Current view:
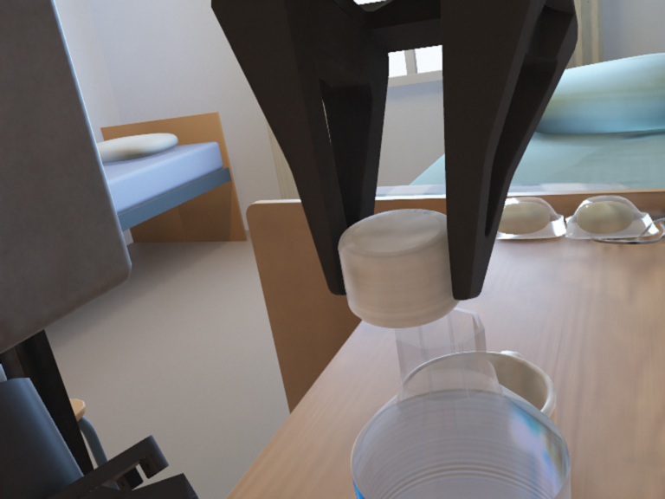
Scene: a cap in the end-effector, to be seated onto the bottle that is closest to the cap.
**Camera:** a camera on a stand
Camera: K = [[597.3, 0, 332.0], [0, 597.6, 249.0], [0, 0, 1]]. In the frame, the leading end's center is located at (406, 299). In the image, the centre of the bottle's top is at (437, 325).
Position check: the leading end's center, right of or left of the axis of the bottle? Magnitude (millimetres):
6.9 mm left

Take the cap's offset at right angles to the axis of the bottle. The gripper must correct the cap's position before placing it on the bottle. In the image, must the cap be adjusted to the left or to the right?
To the right

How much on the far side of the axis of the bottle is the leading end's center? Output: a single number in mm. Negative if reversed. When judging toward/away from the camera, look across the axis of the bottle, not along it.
-2.4

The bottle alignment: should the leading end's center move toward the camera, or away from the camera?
Away

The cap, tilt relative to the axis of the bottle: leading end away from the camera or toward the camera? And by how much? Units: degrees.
7.2° away

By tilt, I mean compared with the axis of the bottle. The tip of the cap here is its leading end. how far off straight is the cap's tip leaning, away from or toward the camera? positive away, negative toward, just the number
+7.2°

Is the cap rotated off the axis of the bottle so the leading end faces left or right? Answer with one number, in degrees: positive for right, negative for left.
+0.8

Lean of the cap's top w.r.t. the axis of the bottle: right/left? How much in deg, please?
0.8° left

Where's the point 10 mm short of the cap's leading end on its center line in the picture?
(401, 264)

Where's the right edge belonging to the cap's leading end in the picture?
(460, 292)

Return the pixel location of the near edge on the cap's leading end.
(409, 329)

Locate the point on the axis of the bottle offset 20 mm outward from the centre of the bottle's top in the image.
(428, 254)

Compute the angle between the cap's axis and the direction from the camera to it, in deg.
58.5

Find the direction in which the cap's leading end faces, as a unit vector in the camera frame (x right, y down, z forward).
[0.19, 0.88, 0.43]

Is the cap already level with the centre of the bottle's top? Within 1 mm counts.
No

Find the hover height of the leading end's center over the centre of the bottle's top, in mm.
9.6

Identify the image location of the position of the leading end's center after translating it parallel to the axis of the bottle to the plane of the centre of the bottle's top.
(411, 333)
